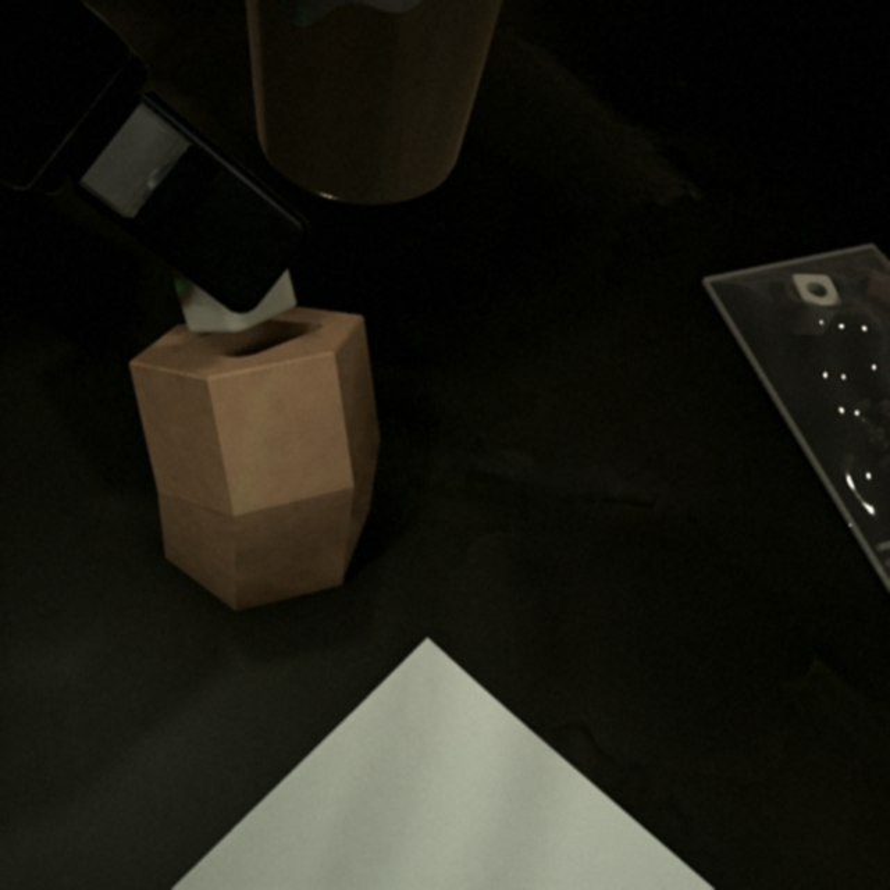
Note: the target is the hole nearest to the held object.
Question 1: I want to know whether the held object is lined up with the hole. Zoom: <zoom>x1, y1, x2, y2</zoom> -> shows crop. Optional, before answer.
<zoom>120, 180, 410, 470</zoom>
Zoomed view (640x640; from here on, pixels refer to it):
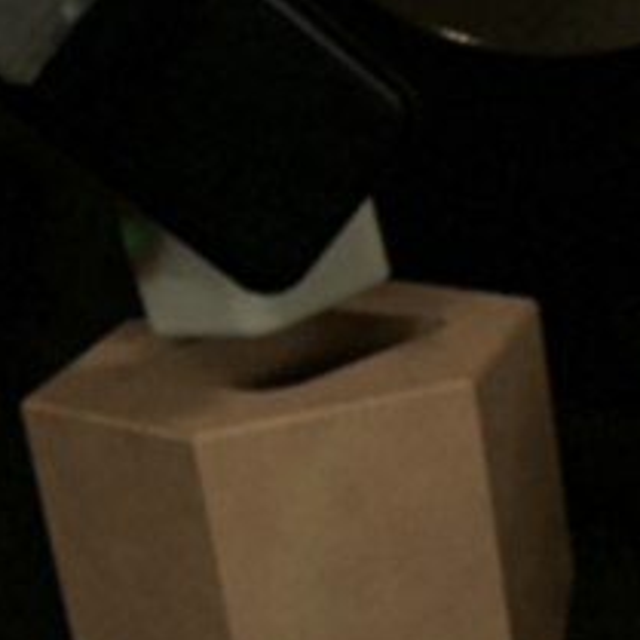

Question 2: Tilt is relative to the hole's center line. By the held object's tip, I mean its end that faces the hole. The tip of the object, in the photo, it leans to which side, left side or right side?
right

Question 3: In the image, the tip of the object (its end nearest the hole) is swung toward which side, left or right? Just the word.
right

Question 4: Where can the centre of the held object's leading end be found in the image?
(273, 309)

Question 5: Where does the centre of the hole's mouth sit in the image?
(286, 347)

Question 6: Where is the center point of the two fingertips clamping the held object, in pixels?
(329, 186)

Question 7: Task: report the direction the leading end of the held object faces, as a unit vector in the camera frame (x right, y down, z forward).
[0.19, 0.91, 0.38]

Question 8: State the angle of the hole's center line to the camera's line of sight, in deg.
74.6

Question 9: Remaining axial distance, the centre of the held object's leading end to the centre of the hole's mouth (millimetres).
3.2 mm

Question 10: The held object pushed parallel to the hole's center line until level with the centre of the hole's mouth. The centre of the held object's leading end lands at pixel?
(279, 343)
